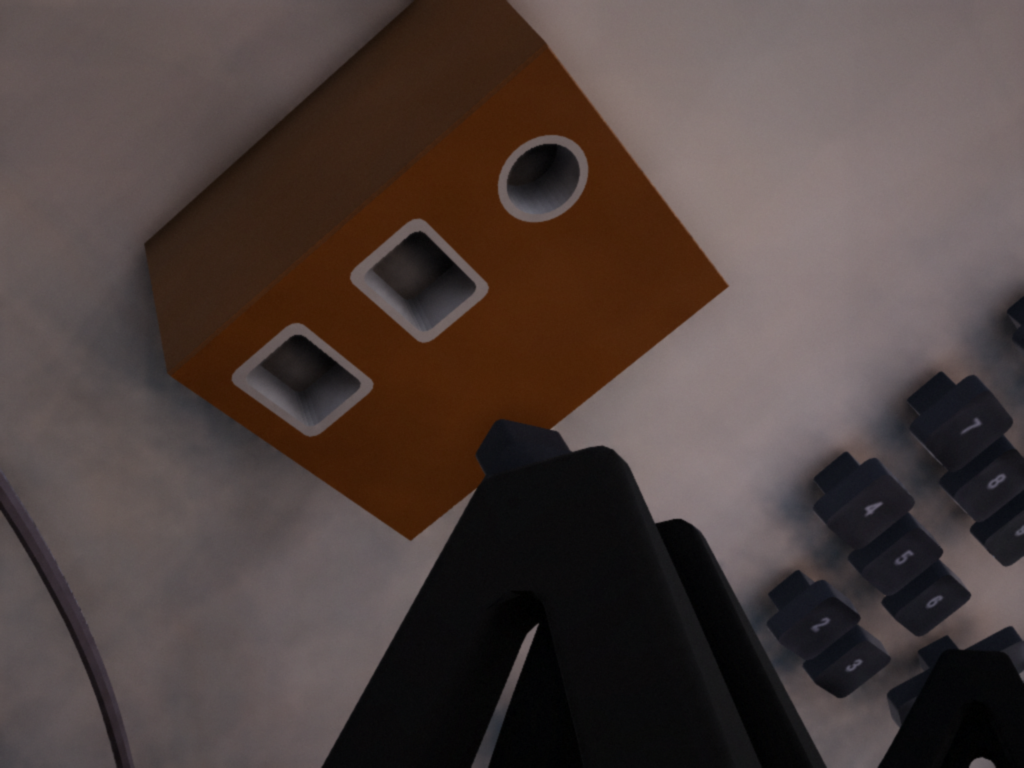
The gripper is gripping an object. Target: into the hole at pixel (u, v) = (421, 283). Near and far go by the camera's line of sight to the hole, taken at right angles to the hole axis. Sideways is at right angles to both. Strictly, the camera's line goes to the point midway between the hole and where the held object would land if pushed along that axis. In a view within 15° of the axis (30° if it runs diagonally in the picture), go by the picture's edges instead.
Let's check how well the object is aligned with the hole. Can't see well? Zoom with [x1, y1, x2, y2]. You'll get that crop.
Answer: [250, 140, 620, 510]
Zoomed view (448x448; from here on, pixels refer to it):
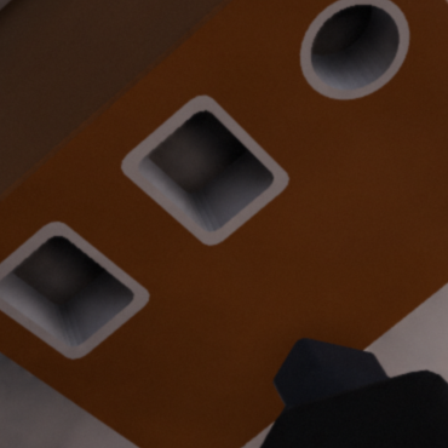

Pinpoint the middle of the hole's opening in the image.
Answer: (207, 173)

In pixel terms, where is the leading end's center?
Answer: (324, 369)

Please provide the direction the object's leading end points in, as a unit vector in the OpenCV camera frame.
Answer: [-0.36, -0.59, 0.73]

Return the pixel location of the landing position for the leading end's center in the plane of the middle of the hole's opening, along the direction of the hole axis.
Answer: (255, 238)

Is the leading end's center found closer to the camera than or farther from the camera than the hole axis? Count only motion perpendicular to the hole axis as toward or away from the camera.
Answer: Farther

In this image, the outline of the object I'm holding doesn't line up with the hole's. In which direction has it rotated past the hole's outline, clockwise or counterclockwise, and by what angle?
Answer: Counterclockwise, 24°.

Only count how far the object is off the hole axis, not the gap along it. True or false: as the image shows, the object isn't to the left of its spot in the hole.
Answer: True

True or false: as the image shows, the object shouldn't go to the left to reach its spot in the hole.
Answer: False

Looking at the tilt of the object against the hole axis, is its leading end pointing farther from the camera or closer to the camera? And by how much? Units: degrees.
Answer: Closer, 1°

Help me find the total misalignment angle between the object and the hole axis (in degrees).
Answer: 2°
